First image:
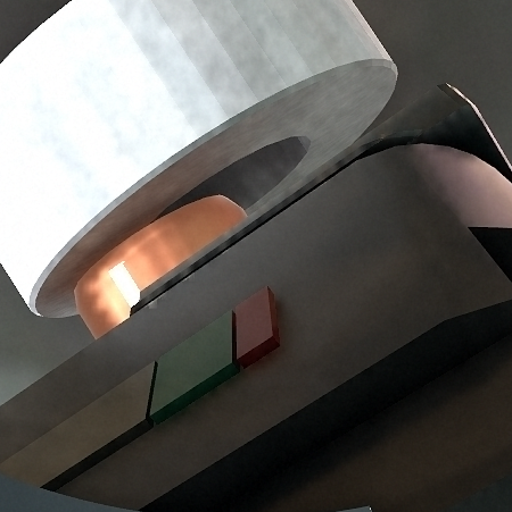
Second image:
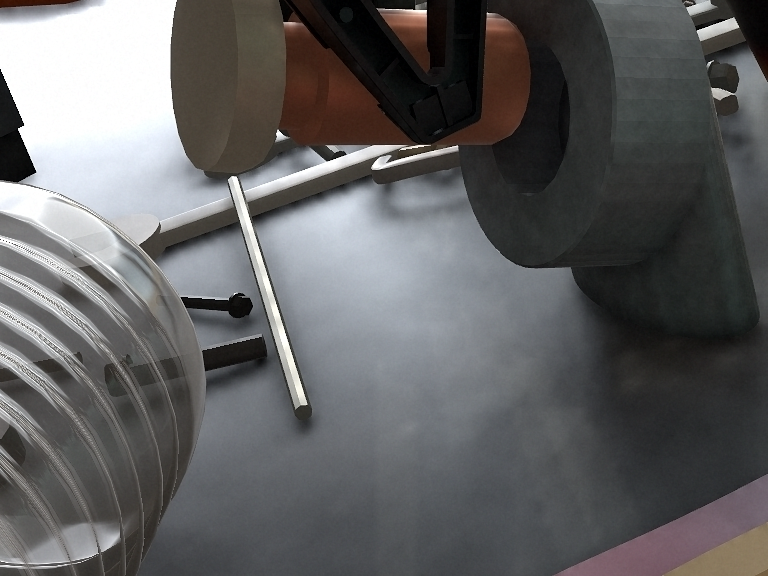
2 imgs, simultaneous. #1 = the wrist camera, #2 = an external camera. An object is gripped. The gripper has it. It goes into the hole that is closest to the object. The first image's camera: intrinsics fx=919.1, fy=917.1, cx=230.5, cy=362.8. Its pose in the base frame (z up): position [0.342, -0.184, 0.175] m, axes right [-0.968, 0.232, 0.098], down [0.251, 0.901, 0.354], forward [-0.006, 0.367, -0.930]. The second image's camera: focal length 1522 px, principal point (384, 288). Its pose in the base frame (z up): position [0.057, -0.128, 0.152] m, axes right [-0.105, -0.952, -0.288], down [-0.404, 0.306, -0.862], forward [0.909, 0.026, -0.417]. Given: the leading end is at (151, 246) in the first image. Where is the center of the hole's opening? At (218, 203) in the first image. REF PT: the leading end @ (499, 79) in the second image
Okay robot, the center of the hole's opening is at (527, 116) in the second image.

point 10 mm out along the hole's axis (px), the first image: (257, 262)
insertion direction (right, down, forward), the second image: [0.90, -0.04, 0.43]
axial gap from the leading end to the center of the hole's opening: 1.1 mm
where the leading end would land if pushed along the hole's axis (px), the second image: (504, 79)
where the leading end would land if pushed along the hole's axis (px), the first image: (147, 240)
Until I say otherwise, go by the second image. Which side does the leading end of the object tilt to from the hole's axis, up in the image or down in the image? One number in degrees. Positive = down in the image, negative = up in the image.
0
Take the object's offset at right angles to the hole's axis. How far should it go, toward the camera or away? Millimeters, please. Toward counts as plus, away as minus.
+9.4 mm
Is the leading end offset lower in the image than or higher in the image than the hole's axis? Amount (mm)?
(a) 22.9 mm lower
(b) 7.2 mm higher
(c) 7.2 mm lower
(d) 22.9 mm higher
b
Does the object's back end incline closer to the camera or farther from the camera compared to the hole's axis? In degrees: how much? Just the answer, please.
0°
